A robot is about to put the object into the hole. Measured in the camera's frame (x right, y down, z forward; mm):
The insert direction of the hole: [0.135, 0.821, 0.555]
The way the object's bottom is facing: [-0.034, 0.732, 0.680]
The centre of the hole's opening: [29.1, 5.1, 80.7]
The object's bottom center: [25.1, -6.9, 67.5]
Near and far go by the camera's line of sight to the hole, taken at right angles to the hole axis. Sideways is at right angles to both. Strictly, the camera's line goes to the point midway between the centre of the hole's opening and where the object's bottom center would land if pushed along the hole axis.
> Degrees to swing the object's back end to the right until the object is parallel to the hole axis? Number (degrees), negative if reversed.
-12.0
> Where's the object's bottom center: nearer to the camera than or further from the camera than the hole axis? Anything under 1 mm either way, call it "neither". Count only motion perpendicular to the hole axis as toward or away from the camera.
nearer
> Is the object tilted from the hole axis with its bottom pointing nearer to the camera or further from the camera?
further
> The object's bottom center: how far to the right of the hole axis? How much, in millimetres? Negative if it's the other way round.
-0.2
